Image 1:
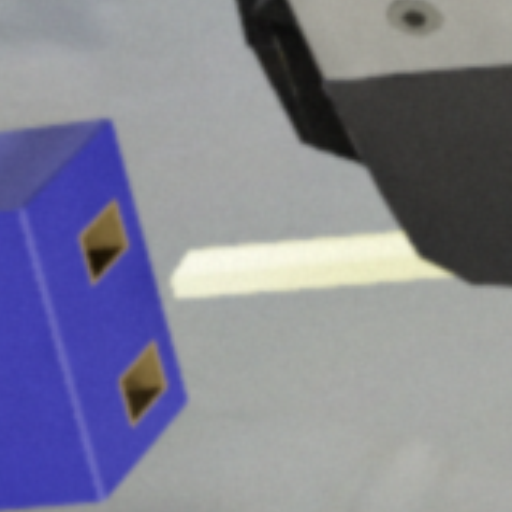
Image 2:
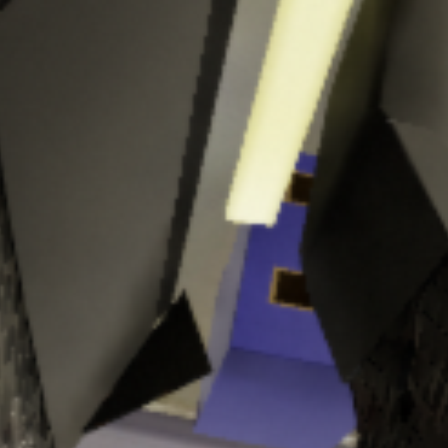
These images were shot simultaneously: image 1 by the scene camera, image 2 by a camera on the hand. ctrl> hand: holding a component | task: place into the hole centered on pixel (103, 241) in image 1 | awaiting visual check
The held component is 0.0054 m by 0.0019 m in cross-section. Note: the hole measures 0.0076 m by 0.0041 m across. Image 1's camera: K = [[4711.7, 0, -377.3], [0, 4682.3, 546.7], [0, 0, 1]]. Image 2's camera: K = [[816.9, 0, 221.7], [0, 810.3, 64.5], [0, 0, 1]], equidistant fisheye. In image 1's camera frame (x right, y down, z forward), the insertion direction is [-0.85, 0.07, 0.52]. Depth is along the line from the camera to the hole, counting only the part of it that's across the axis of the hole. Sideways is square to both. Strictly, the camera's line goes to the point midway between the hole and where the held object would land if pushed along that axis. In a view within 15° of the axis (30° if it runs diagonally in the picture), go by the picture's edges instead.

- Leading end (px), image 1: [183, 274]
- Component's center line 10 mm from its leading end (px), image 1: [288, 265]
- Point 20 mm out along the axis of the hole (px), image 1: [316, 217]
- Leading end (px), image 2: [249, 215]
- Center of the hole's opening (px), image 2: [308, 291]
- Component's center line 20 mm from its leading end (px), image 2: [282, 110]
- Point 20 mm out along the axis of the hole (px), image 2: [354, 206]
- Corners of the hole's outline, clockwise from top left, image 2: [278, 269], [342, 282], [339, 313], [273, 301]
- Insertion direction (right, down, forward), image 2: [-0.13, 0.63, 0.76]
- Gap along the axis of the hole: 2.5 mm
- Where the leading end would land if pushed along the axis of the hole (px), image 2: [246, 225]
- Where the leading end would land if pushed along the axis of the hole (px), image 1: [157, 276]
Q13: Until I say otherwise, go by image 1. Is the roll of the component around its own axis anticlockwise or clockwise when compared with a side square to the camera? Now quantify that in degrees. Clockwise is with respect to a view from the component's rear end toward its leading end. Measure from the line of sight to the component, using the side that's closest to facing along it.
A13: Anticlockwise, 27.5°
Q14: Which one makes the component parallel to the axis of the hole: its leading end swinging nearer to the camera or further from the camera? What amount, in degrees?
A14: Further, 0.7°
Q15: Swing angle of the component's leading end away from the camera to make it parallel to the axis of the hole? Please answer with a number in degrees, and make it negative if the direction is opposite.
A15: 0.7
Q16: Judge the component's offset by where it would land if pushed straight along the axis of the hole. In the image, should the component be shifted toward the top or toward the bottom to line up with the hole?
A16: Toward the top
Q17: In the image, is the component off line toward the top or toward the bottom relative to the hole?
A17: Toward the bottom
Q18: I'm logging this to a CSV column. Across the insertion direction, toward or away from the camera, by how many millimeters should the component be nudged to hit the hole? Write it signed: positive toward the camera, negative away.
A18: 10.3
